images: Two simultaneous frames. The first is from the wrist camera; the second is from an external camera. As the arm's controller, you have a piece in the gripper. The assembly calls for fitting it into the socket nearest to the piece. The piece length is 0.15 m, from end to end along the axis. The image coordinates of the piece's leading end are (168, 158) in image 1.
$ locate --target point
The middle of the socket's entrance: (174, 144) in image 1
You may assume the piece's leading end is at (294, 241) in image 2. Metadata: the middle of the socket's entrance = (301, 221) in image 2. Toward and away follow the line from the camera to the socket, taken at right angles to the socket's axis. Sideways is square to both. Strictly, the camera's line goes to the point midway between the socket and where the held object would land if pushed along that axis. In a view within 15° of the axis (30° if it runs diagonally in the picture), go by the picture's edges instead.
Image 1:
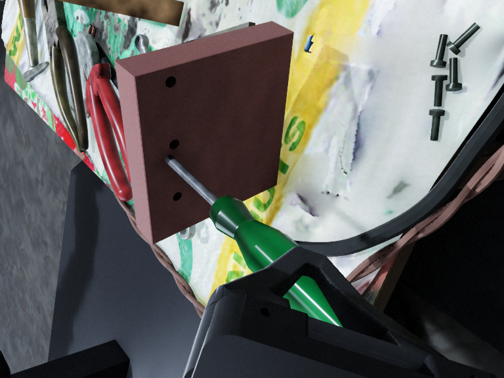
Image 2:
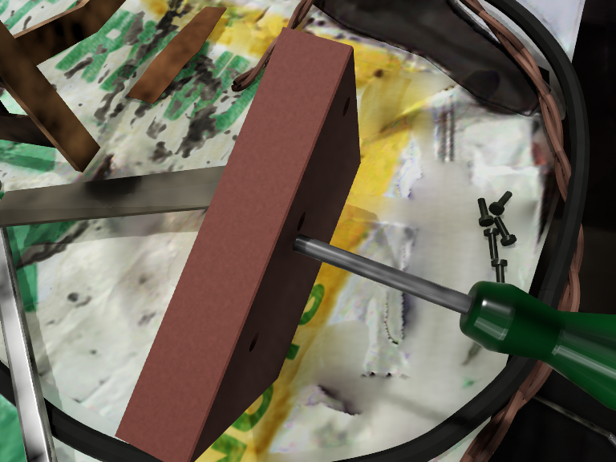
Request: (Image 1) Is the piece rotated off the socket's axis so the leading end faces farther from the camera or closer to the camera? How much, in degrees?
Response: Farther, 1°
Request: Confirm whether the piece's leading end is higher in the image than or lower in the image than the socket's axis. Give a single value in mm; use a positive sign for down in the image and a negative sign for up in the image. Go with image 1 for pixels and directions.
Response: 7.7
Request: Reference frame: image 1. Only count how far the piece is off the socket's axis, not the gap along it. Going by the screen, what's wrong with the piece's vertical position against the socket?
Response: It's low
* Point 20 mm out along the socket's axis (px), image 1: (194, 162)
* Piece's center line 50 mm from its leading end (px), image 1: (222, 208)
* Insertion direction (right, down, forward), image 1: [-0.62, -0.53, 0.58]
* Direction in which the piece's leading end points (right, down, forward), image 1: [-0.62, -0.52, 0.59]
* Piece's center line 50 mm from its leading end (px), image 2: (472, 307)
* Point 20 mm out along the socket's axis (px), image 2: (365, 245)
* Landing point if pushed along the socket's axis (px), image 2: (290, 239)
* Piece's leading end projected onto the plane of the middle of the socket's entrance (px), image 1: (167, 156)
